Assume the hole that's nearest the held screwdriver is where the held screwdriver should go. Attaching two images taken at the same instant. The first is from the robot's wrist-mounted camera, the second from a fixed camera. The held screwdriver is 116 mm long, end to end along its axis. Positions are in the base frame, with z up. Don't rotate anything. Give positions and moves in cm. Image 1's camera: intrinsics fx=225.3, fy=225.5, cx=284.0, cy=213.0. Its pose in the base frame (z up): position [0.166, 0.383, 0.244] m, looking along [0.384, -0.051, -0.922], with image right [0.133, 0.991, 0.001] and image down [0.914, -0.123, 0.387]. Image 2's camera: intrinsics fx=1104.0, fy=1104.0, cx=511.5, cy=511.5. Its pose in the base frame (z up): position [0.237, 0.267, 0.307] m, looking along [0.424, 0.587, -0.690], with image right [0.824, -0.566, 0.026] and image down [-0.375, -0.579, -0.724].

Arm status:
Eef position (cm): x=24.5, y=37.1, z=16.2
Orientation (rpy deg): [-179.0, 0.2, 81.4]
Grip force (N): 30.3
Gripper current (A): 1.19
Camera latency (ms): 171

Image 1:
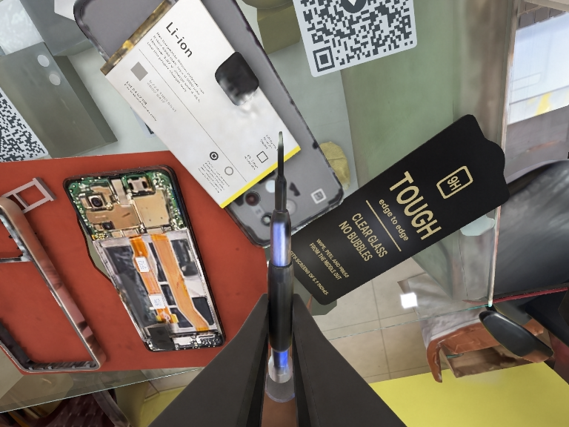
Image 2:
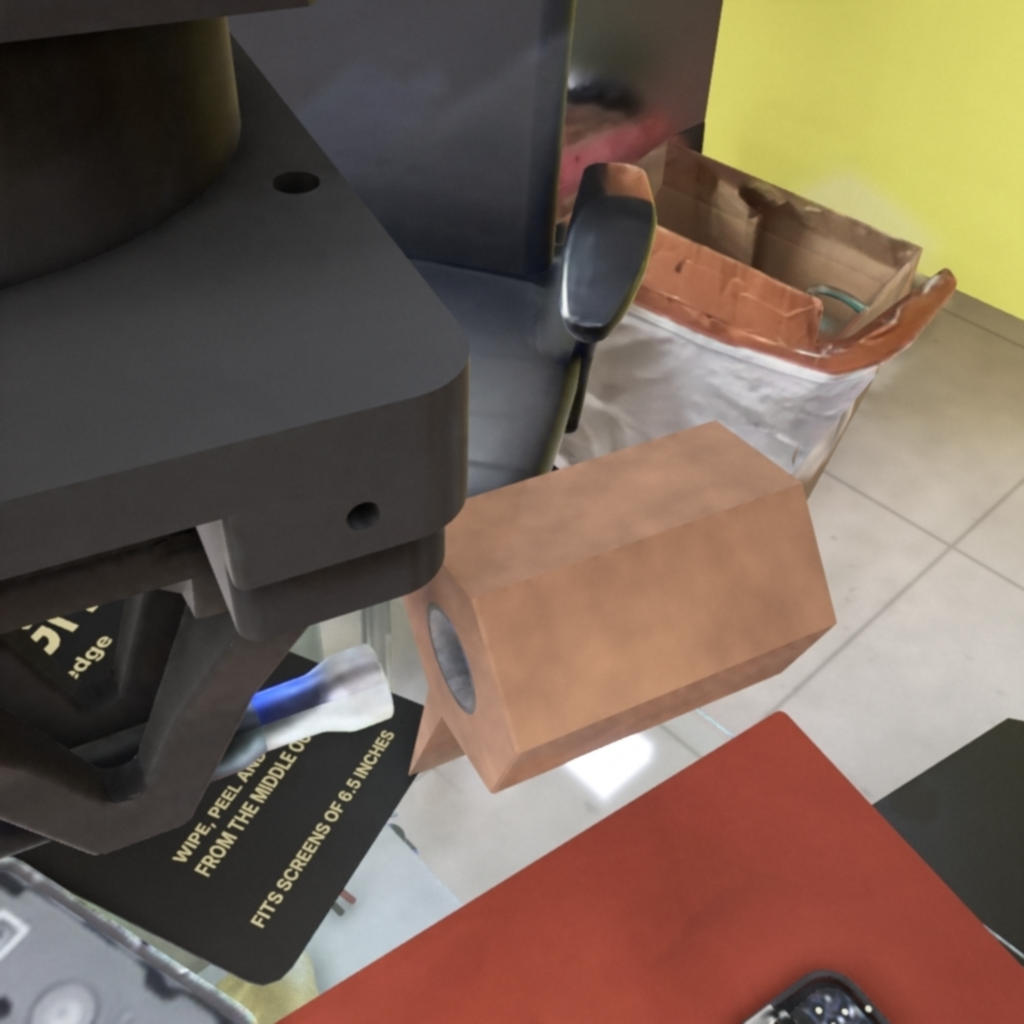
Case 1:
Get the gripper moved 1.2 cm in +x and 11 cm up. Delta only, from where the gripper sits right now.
x=1.2, y=0.0, z=11.0
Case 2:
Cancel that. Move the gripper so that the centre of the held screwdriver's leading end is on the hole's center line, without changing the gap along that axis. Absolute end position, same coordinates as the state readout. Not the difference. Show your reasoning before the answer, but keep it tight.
Now at x=24.5, y=37.1, z=16.2
Move by x=0.0, y=0.0, z=-0.2
x: 24.5 + 0.0 = 24.5
y: 37.1 + 0.0 = 37.1
z: 16.2 - 0.2 = 16.0
Answer: x=24.5, y=37.1, z=16.0
